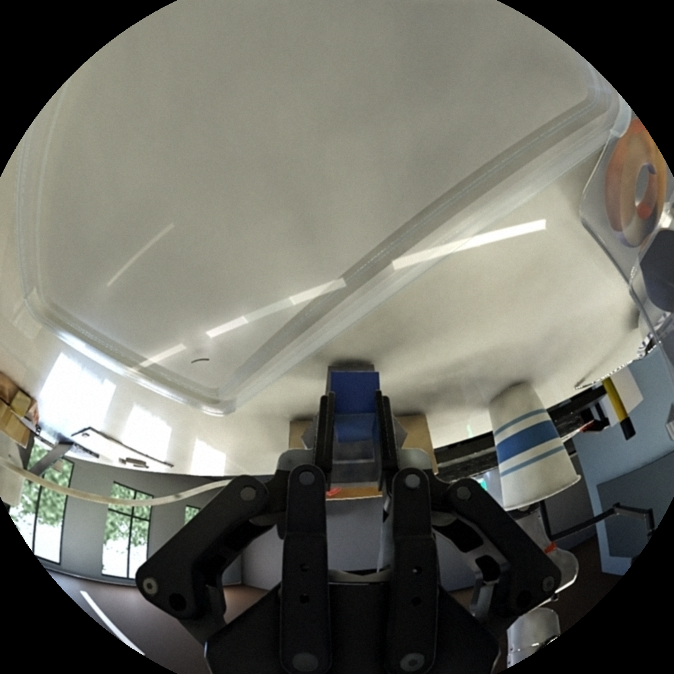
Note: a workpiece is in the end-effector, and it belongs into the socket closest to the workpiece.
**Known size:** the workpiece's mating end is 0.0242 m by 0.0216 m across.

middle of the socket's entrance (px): (354, 436)
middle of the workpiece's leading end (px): (355, 423)
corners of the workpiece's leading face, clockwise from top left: (336, 406), (371, 404), (376, 441), (337, 443)
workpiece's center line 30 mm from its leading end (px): (356, 388)
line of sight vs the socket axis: 19.7°
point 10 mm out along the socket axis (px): (355, 430)
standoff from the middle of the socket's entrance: 7.5 mm
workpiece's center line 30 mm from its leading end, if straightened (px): (357, 396)
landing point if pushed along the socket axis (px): (355, 428)
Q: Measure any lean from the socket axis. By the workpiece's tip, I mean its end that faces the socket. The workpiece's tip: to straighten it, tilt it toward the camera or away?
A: Away, by 9.0°.
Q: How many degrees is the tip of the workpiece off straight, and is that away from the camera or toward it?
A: 9.0°, toward the camera
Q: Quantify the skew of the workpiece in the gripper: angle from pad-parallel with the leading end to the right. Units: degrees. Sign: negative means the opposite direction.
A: +2.7
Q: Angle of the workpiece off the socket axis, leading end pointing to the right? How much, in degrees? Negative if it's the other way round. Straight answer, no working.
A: +1.2
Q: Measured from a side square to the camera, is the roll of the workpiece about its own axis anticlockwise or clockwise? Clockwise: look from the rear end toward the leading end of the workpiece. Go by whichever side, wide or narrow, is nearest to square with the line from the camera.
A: anticlockwise
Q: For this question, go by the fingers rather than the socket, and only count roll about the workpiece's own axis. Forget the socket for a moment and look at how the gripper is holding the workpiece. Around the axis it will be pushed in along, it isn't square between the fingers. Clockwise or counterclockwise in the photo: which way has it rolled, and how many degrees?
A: counterclockwise, 3.9 degrees
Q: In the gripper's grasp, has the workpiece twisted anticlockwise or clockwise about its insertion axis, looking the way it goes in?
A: Anticlockwise
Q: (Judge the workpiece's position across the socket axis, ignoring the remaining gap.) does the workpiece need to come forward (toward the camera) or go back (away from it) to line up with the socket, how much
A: forward, 5.1 mm
